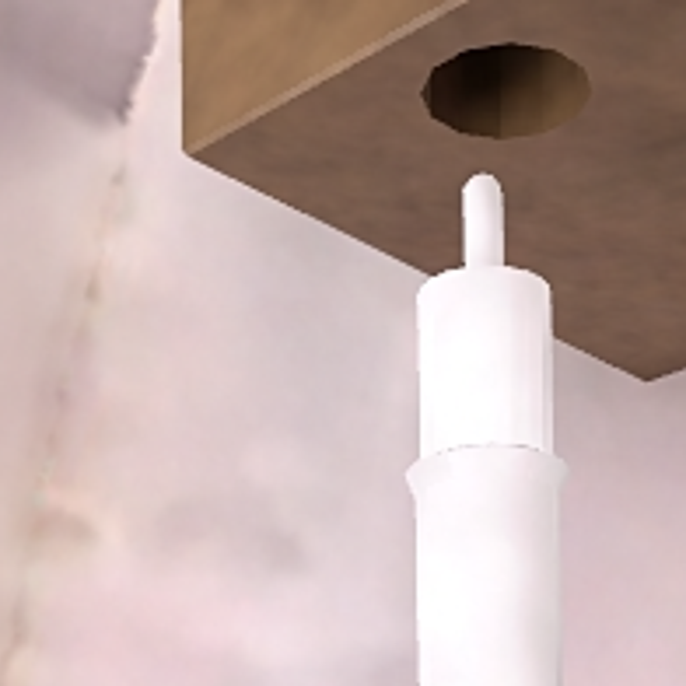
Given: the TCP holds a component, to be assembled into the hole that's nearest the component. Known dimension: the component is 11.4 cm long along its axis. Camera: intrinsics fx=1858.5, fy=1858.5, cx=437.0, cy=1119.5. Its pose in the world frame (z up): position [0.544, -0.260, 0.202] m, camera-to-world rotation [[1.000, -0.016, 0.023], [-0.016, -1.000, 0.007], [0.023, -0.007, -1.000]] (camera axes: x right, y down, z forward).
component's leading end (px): (482, 175)
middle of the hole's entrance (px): (506, 93)
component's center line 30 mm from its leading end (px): (489, 597)
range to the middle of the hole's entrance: 15.6 cm
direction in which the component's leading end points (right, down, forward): [-0.02, -1.00, -0.02]
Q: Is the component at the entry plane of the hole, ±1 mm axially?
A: no
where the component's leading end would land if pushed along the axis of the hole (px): (481, 68)
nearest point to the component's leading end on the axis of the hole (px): (507, 197)
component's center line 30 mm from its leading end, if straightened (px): (486, 594)
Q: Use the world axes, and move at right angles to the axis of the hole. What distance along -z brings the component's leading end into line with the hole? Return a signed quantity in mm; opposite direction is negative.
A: +3.1
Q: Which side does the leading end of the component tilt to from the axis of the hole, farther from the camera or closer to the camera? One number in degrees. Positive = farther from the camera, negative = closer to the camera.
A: -2
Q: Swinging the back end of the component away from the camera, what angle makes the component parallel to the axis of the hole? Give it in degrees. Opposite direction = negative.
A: -2
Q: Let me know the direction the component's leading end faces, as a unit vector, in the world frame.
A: [0.00, 1.00, 0.03]
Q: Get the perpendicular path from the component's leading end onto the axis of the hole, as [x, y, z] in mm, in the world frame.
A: [2.0, 0.0, -3.1]
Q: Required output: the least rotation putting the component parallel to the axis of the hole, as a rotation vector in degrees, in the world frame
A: [-2, 0, -1]
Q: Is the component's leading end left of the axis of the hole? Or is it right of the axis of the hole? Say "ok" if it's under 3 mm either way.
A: ok
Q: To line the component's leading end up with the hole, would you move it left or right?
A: right
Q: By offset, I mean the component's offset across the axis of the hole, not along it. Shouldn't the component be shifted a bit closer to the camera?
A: No
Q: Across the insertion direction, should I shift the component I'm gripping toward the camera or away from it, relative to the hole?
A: I should shift it away from the camera.
